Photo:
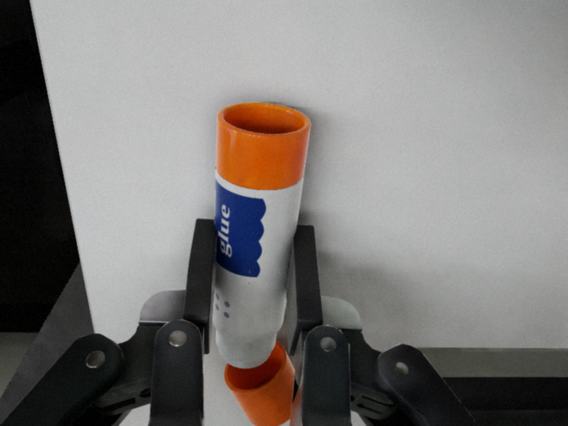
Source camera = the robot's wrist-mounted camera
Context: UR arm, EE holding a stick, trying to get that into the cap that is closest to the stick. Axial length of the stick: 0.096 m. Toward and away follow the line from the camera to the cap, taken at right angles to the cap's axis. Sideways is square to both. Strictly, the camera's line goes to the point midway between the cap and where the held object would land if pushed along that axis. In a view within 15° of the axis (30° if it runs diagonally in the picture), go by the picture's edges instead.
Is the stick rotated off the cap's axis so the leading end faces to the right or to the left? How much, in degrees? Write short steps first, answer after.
Leading end at (245, 346)
50 mm back along its center line: (253, 245)
If it were straight, that would be at (192, 249)
The difference has a component of 54.4 px to the right
At about 2.95 px/mm, that's 54.4 / 2.95 = 18.4 mm
Its back end leans asin(18.4 / 50) = 22° that way, so its leading end points to the left
So: 22° left

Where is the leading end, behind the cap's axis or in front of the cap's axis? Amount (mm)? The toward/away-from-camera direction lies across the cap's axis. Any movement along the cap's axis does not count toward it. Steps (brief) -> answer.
Leading end at (245, 346), cap at (254, 364)
Gap along the axis ≈ 10.7 mm
Pushed straight in, it lands at (254, 364)
Its miss has a component of 0.1 px toward the viewer
Scale that way ≈ 1.75 px/mm
Offset = 0.1 / 1.75 = 0.1 mm
So: 0.1 mm in front

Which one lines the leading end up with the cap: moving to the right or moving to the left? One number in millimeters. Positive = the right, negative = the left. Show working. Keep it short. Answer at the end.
Leading end at (245, 346), cap at (254, 364)
Gap along the axis ≈ 10.7 mm
Pushed straight in, it lands at (254, 364)
Its miss has a component of 0.2 px to the left
Scale that way ≈ 2.5 px/mm
Offset = 0.2 / 2.5 = 0.1 mm
So: 0.1

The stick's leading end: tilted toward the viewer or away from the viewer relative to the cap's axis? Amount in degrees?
12° away
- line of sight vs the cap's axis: 46°
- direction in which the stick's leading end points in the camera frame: [-0.10, 0.84, 0.53]
